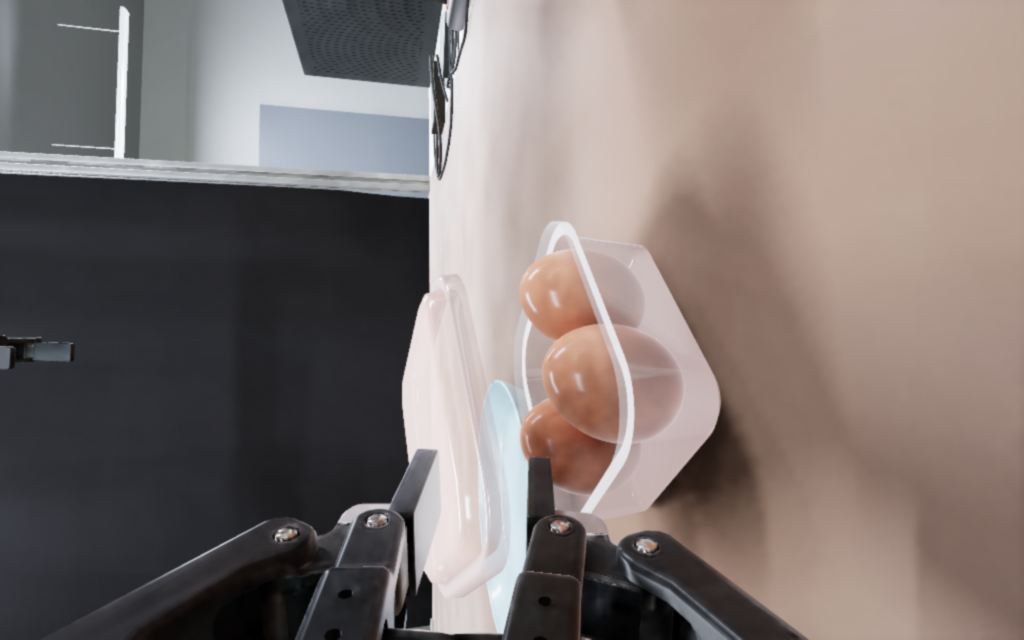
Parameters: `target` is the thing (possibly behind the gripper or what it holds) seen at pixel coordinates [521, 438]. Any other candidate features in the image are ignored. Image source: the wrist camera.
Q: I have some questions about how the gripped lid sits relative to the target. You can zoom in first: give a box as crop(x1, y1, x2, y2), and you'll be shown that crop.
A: crop(270, 140, 770, 640)
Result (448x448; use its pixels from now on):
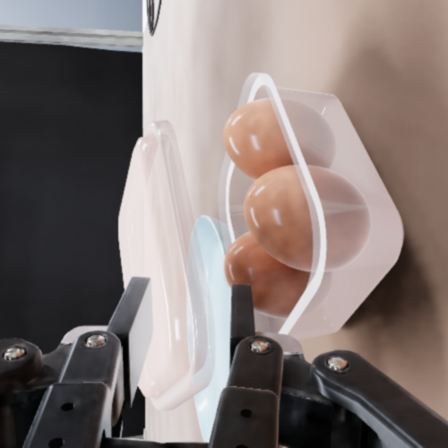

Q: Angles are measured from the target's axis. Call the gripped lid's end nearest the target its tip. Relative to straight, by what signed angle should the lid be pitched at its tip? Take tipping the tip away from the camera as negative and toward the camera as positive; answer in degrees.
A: +6°

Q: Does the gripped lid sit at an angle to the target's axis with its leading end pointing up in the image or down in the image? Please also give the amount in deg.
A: 3 degrees up

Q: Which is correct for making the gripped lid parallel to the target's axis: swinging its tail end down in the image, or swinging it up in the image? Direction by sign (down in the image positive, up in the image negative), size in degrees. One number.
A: -3

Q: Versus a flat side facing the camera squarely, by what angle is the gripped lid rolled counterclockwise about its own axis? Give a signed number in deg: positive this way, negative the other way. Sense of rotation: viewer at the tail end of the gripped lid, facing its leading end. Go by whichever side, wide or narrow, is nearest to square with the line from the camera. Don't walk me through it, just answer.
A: 20

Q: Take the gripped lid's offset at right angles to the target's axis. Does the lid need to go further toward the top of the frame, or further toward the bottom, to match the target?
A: Further toward the bottom

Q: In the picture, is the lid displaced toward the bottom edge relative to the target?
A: No
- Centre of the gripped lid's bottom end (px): (165, 266)
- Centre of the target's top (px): (225, 267)
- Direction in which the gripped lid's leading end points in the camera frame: [0.94, -0.03, 0.34]
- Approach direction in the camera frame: [0.97, 0.00, 0.23]
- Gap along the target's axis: 26.4 mm
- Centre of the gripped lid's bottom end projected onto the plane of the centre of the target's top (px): (225, 263)
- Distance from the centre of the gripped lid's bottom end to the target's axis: 1.7 mm
